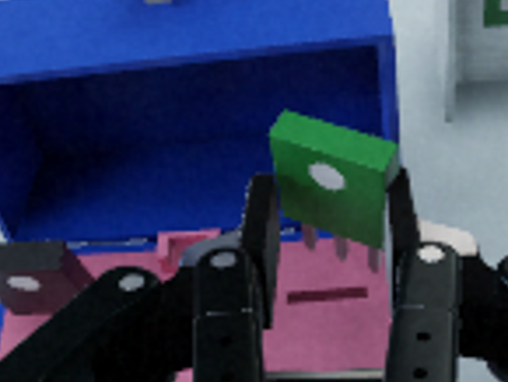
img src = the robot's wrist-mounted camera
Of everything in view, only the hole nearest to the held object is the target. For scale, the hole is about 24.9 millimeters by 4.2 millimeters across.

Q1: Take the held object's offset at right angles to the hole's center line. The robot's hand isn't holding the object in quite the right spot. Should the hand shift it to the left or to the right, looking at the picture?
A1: It should shift it to the left.
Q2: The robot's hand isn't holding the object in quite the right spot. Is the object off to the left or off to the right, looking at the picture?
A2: It's off to the right.
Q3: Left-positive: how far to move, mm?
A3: 6.3 mm
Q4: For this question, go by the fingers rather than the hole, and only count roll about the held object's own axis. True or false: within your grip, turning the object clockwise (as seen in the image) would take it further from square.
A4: True
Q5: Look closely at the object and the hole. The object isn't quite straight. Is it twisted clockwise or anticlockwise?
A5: clockwise
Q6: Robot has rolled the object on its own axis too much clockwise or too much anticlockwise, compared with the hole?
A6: clockwise
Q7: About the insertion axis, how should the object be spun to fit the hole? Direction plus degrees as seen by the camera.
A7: CCW 27.3°
